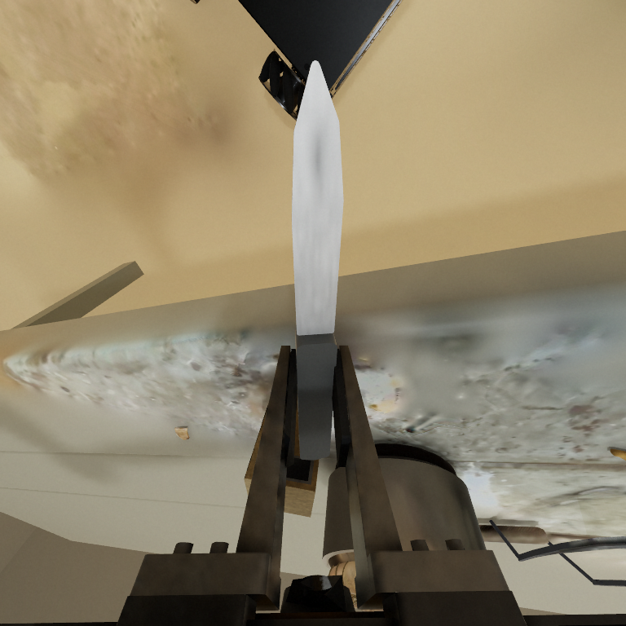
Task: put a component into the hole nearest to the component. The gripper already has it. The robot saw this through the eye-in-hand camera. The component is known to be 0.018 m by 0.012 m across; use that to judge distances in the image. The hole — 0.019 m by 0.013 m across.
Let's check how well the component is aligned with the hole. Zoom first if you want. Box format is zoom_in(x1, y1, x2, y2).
zoom_in(250, 380, 380, 510)
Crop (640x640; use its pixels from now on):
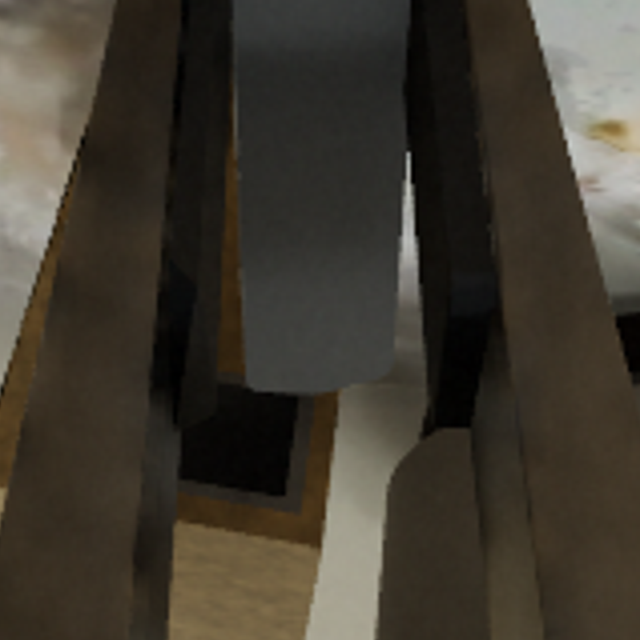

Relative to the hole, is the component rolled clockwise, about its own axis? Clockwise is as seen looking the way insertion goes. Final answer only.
no

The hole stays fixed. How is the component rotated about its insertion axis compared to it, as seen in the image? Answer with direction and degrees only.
counterclockwise 14 degrees

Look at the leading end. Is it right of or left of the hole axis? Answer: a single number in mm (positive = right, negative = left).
10.6

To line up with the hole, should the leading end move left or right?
left

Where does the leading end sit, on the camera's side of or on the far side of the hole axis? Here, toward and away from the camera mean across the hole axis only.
far side

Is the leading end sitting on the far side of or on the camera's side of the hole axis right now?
far side
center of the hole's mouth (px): x=224, y=433
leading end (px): x=314, y=344
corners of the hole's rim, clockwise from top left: x=167, y=372, x=299, y=396, x=285, y=498, x=145, y=472
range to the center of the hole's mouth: 20.2 cm
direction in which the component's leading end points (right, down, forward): [0.00, 0.80, 0.60]
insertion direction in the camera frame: [-0.07, 0.80, 0.60]
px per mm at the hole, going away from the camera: 7.9
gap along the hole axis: 23.0 mm
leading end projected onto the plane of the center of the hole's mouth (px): x=302, y=423
